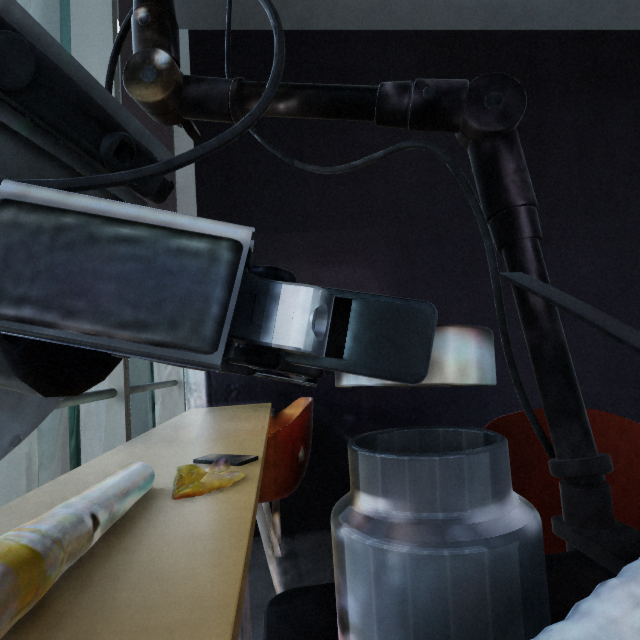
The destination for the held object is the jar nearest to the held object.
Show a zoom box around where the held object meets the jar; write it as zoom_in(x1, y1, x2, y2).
zoom_in(260, 240, 600, 580)
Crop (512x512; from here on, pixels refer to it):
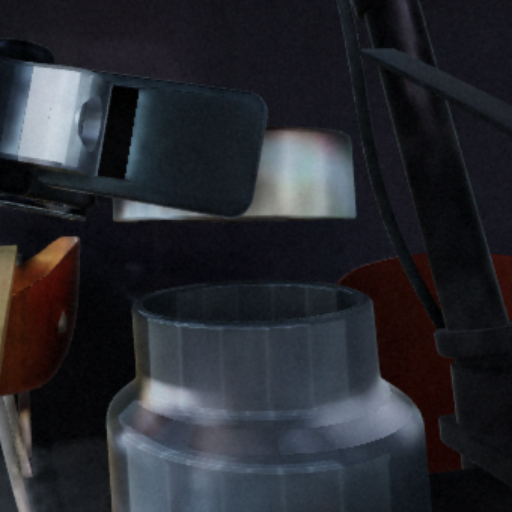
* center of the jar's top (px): (246, 296)
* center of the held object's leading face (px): (229, 220)
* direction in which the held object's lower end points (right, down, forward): [0.01, 0.99, -0.16]
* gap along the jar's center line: 0.0150 m
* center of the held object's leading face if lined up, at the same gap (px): (239, 221)

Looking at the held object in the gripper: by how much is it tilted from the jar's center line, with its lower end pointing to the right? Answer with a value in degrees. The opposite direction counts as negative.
-3

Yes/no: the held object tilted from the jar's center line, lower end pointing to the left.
yes

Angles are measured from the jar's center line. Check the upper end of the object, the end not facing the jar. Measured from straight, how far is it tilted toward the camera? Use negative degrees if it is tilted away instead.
-4°

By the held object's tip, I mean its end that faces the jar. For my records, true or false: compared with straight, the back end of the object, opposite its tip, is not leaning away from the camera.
False

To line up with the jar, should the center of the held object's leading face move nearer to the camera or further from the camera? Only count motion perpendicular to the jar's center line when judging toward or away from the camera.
nearer

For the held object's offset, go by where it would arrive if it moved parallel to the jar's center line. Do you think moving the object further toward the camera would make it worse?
No
